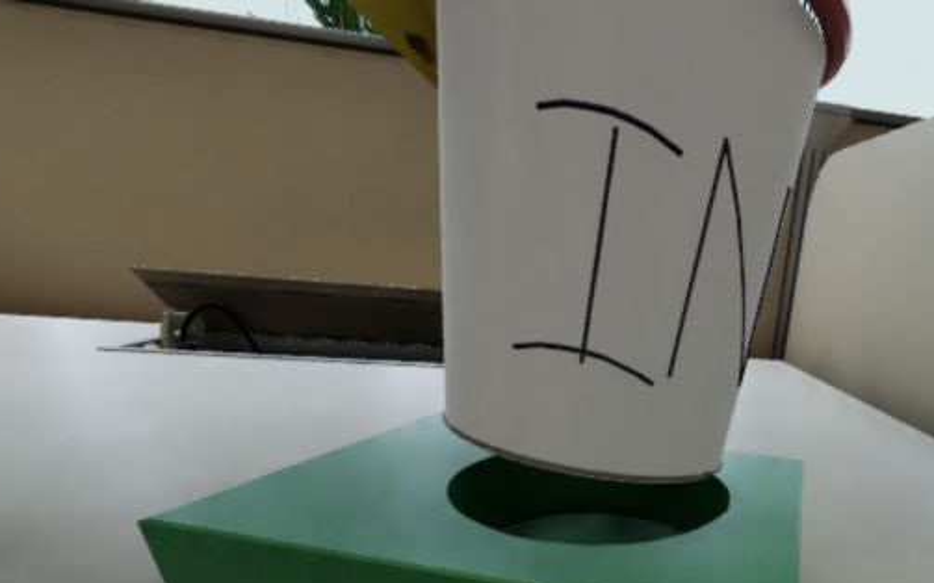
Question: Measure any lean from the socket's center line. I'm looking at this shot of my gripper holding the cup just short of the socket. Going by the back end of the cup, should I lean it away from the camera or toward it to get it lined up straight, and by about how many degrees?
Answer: Toward the camera, 2°

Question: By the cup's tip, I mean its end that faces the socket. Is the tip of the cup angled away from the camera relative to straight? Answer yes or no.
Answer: no

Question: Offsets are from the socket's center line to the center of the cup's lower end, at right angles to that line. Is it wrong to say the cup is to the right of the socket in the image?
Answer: Yes

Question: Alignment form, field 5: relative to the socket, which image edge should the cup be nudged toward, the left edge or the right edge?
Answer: Right edge

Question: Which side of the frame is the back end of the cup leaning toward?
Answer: Right
